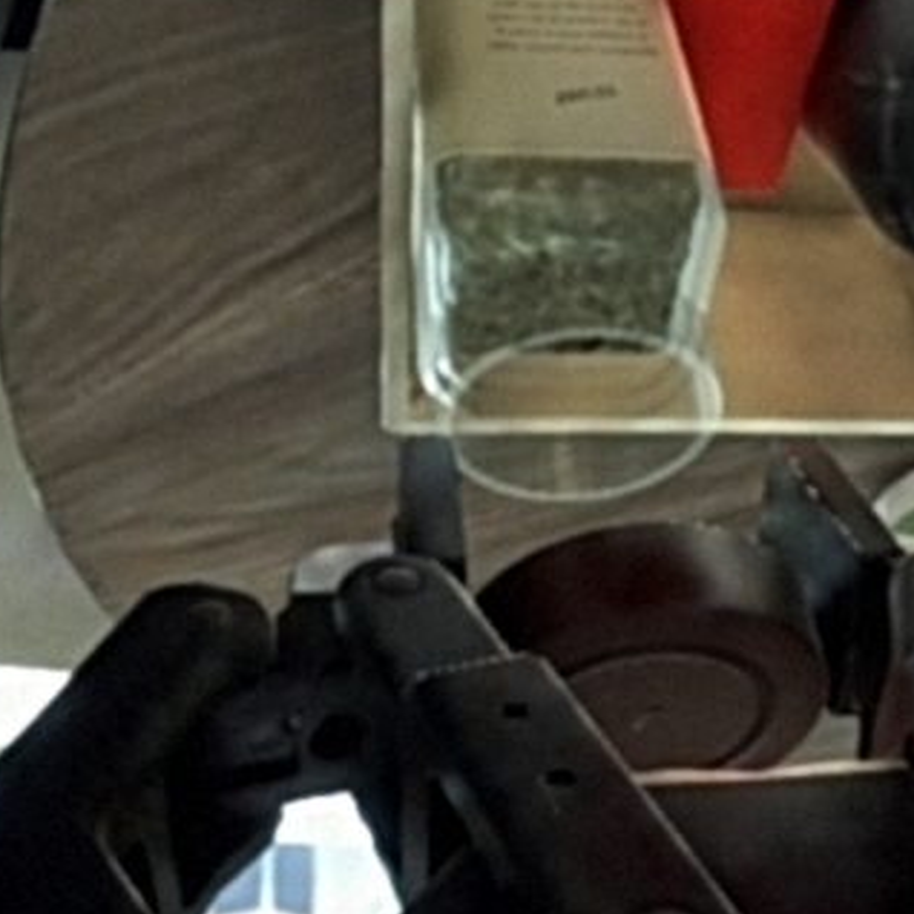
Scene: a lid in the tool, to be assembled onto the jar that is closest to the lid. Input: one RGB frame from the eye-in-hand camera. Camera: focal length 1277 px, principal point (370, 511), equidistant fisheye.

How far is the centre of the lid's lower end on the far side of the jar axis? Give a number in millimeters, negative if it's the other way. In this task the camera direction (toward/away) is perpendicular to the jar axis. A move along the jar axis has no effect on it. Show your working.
Leading end at (633, 640), jar at (580, 421)
Gap along the axis ≈ 30.8 mm
Pushed straight on, it lands at (608, 437)
Its miss has a component of 19.2 px farther from the camera
Scale that way ≈ 4.35 px/mm
Offset = 19.2 / 4.35 = 4.4 mm
Answer: 4.4
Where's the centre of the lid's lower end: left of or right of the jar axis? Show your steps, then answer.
Leading end at (633, 640), jar at (580, 421)
Gap along the axis ≈ 30.8 mm
Pushed straight on, it lands at (608, 437)
Its miss has a component of 25.8 px right
Scale that way ≈ 7.41 px/mm
Offset = 25.8 / 7.41 = 3.5 mm
Answer: Right
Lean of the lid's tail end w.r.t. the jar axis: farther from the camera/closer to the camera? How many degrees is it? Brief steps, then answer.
Leading end at (633, 640)
10 mm back along its center line: (643, 707)
If it were straight, that would be at (641, 715)
The difference has a component of 5.8 px closer to the camera
At about 3.27 px/mm, that's 5.8 / 3.27 = 1.8 mm
Its tail end leans asin(1.8 / 10) = 10° that way, so its leading end points farther from the camera
Answer: Closer, 10°
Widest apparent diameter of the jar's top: 286 px
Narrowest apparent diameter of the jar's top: 172 px
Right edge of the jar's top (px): (723, 404)
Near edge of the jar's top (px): (566, 328)
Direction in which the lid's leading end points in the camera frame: [0.01, -0.73, 0.68]
